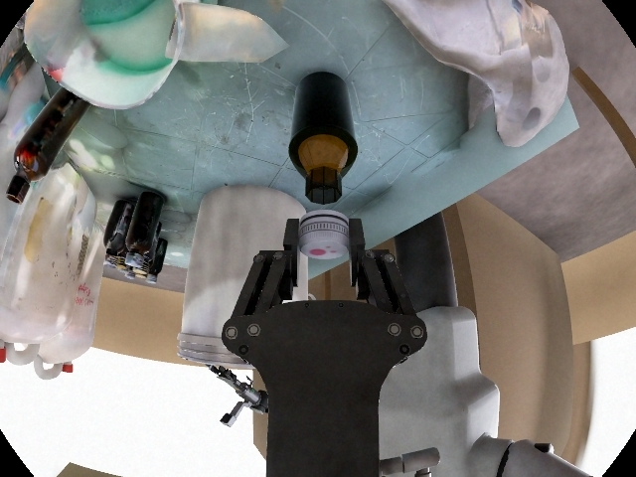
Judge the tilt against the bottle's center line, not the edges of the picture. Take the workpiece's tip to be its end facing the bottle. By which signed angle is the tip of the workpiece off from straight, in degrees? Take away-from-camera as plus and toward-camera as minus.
+2°
